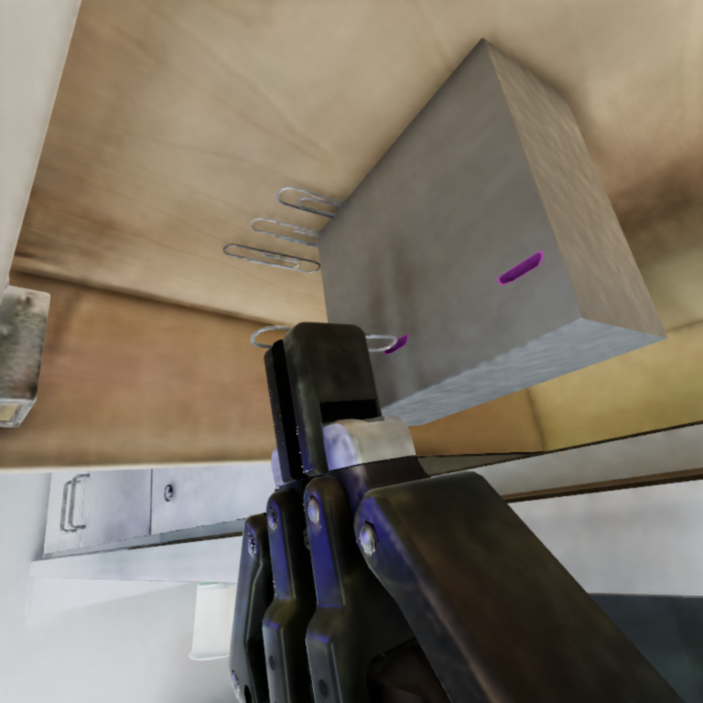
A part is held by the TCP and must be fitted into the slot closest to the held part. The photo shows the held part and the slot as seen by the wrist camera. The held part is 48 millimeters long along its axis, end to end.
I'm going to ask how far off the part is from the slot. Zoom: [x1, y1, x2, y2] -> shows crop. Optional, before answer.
[340, 300, 440, 400]
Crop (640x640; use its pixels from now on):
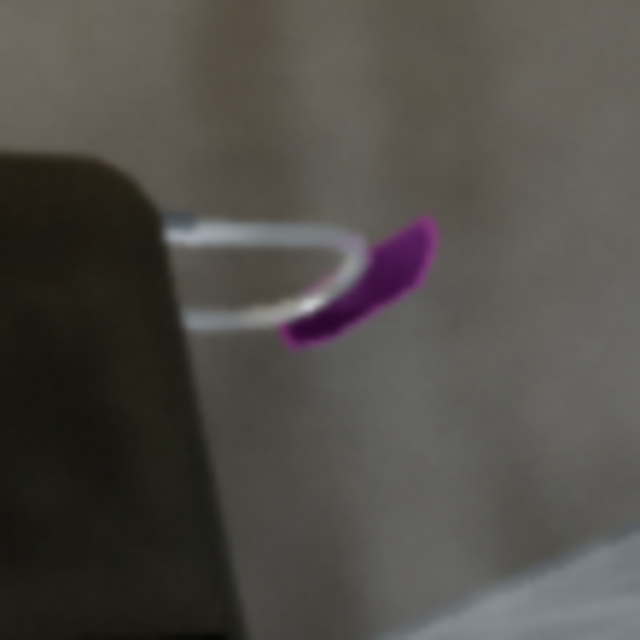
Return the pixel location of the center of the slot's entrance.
(357, 291)
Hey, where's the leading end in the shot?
(350, 283)
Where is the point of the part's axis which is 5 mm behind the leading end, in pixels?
(272, 280)
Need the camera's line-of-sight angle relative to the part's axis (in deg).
50
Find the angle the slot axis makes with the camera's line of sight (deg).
51
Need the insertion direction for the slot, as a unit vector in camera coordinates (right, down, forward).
[0.83, 0.08, 0.55]
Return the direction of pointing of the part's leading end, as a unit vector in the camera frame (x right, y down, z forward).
[0.83, 0.02, 0.56]
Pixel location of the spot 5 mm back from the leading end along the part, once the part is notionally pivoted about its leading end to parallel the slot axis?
(271, 273)
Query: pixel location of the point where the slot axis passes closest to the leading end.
(344, 290)
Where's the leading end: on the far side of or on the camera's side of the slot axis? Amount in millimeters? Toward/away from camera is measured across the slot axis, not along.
0.4 mm to the camera's side
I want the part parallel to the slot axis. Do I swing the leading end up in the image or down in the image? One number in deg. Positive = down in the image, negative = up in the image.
3
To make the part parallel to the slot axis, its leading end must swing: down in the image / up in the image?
down
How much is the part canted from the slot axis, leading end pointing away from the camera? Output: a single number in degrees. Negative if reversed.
1
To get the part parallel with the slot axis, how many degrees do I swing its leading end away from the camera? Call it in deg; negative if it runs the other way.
-1
